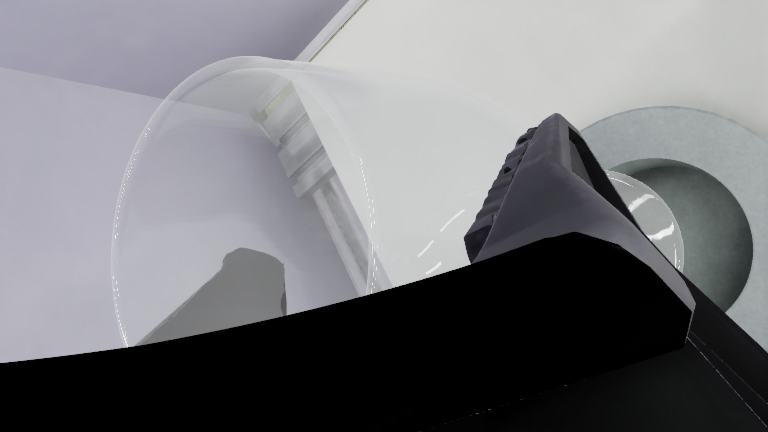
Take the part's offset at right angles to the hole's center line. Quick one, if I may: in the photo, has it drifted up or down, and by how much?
Down, 3 mm

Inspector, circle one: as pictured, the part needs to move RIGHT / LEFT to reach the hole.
Right

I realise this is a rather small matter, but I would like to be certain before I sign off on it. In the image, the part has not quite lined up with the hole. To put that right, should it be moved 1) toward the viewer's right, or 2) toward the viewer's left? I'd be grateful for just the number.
1
